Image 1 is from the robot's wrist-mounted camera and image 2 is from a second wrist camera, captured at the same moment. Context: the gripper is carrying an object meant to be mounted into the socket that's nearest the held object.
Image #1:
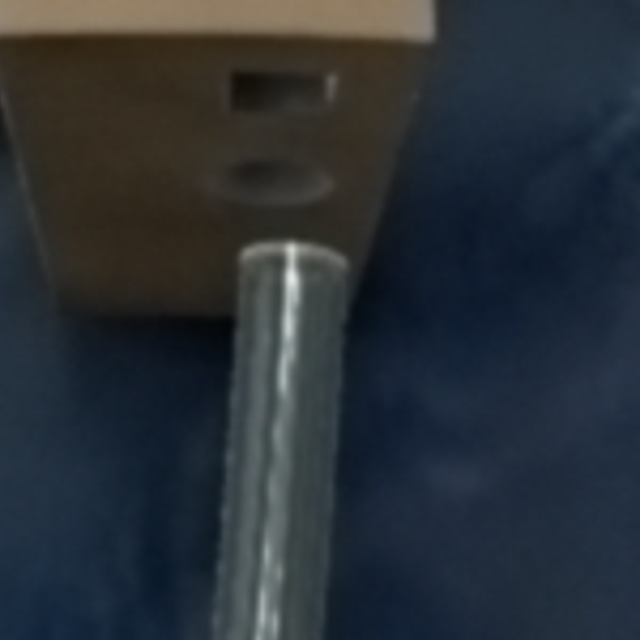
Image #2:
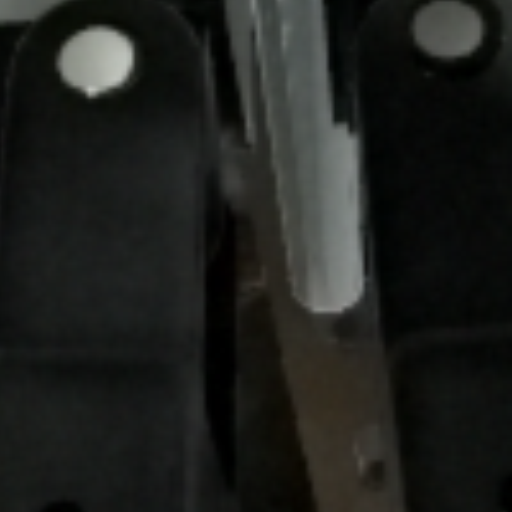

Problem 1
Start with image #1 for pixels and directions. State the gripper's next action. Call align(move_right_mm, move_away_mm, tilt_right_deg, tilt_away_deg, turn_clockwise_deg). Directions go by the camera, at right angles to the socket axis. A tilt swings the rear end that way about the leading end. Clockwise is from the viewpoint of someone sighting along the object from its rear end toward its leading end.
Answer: align(-2.0, -2.3, 4, 1, 0)
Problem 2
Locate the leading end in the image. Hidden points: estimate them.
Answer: (294, 260)
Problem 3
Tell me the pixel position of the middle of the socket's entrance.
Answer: (270, 184)
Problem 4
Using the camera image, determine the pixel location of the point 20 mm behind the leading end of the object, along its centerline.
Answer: (280, 462)
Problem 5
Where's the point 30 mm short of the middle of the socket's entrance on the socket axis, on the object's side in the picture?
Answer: (274, 491)
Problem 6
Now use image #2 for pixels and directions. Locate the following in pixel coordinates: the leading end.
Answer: (327, 278)
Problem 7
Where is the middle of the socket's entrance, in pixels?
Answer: (352, 306)
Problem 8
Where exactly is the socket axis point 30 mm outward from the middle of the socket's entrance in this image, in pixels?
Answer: (327, 220)
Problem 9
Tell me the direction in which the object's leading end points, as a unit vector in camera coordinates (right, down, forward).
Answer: [-0.06, 0.45, 0.89]
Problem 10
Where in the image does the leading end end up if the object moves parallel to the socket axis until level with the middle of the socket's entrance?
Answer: (333, 296)
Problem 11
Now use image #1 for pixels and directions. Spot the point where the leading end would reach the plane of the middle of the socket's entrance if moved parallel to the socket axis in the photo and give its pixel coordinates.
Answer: (292, 193)
